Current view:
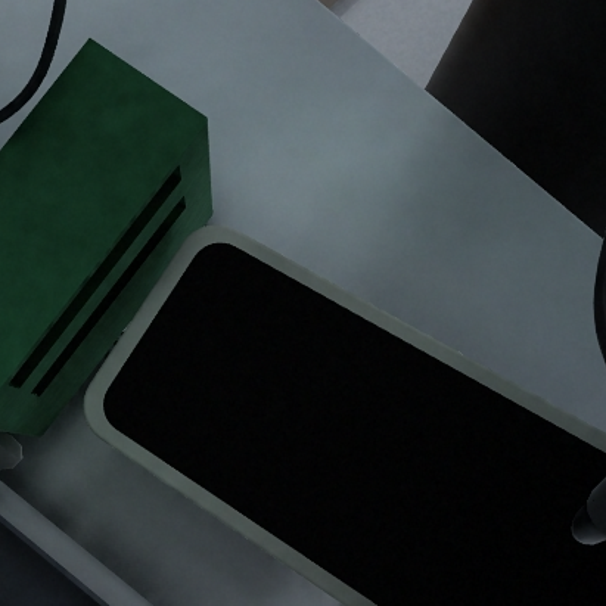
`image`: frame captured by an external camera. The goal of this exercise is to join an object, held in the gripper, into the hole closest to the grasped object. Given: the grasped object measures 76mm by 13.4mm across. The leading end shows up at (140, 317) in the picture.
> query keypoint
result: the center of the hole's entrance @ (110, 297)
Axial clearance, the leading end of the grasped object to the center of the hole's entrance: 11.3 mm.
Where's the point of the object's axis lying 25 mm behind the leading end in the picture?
(207, 358)
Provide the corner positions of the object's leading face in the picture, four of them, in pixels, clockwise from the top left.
(191, 227), (197, 240), (89, 405), (78, 398)
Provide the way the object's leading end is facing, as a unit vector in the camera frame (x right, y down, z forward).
[-0.80, -0.49, 0.35]
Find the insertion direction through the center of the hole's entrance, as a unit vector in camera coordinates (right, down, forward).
[-0.78, -0.59, 0.22]
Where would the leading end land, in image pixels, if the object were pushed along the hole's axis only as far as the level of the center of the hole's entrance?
(111, 295)
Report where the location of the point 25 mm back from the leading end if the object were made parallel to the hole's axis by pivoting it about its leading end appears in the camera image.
(204, 365)
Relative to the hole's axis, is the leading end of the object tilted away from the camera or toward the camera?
Away
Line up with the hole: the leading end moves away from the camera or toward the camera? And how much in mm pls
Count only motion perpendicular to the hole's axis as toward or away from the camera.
Can't tell exactly from this view: somewhere between 7.0 mm toward and 3.0 mm away. I'd look again from closer, or from another side.
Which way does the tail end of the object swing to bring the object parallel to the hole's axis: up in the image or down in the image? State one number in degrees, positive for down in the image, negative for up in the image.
5
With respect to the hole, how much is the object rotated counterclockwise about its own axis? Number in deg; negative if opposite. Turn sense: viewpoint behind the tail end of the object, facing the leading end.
-1
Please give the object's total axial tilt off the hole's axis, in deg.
9
